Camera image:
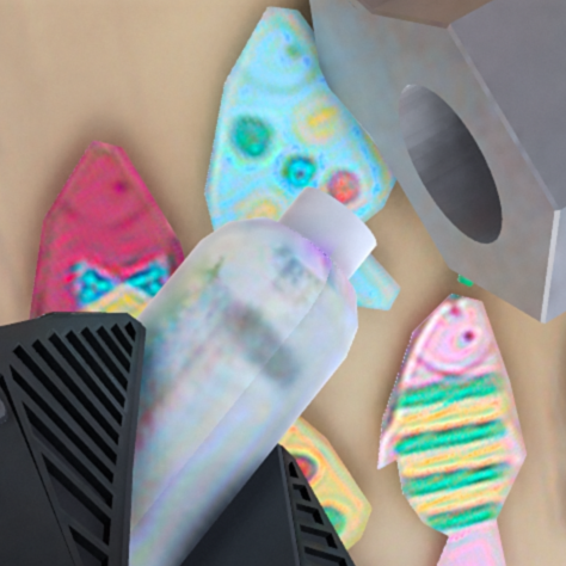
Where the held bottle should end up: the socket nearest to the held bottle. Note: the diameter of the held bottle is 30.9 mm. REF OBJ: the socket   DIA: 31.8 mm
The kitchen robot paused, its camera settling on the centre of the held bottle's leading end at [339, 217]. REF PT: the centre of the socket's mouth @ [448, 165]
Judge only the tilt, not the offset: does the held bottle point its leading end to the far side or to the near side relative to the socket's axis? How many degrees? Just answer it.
0°

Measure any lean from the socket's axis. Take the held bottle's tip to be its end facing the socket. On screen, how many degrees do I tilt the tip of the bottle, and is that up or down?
21°, down

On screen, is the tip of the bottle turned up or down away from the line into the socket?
up

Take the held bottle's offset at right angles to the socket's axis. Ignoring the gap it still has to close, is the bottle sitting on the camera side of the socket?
Yes

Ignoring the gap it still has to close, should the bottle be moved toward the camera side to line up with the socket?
No

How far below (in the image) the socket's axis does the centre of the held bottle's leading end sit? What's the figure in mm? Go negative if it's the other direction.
-1.5

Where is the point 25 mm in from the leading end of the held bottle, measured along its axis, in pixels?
[246, 331]

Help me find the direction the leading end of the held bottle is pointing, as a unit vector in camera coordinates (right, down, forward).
[0.63, -0.77, 0.10]

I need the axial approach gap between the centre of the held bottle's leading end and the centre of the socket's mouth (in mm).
24.5

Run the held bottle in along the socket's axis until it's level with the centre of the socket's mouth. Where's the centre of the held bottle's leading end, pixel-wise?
[461, 148]
